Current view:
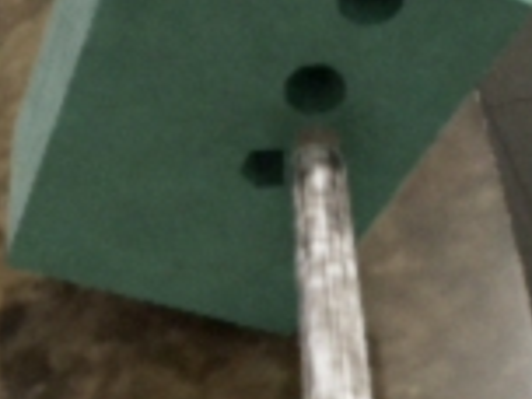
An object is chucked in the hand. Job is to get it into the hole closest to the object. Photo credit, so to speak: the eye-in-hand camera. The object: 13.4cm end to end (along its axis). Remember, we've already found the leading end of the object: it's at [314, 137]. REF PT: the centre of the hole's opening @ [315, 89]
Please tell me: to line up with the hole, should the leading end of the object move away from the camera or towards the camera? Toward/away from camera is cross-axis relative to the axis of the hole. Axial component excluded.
Towards
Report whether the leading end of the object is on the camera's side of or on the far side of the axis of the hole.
Far side
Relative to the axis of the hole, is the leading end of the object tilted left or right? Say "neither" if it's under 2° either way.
neither
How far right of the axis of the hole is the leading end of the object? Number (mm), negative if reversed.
-0.7
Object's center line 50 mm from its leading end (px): [335, 366]
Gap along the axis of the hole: 4.3 mm
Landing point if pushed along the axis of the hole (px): [313, 119]
